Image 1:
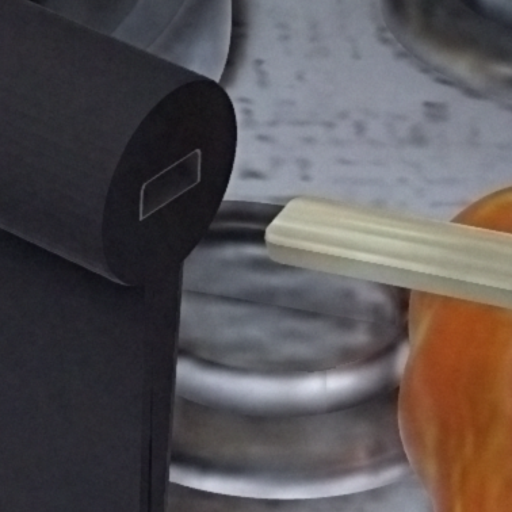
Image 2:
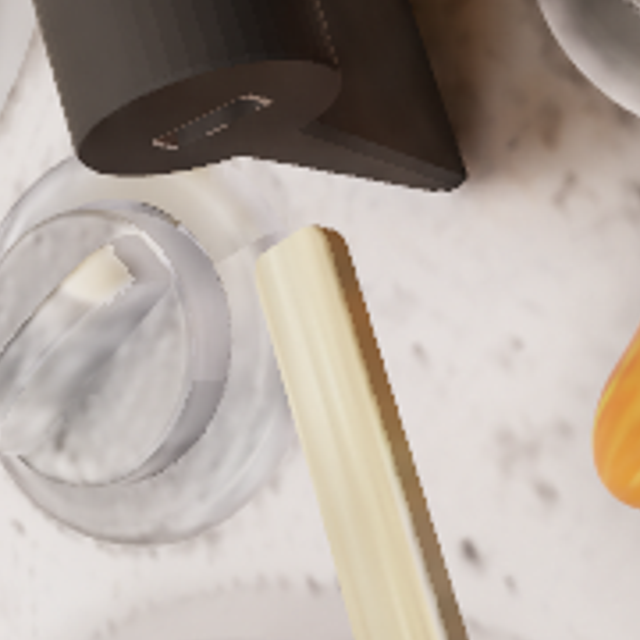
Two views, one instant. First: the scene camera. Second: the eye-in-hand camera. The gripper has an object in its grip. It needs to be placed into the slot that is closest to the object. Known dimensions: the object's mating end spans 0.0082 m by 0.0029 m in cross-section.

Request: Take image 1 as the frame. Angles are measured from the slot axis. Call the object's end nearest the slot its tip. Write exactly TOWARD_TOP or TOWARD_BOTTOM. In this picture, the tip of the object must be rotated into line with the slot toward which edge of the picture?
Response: TOWARD_TOP
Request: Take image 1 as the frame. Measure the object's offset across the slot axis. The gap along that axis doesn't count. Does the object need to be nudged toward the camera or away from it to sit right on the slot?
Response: Toward it
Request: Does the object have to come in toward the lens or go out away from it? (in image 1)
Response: in
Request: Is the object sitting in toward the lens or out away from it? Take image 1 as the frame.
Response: out
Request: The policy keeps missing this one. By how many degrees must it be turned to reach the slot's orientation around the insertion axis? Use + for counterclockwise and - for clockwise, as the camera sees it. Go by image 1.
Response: -10°
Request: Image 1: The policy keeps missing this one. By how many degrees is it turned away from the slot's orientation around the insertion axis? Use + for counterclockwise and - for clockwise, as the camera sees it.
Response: 10°
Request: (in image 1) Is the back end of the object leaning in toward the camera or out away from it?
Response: toward
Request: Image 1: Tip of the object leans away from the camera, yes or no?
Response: Yes
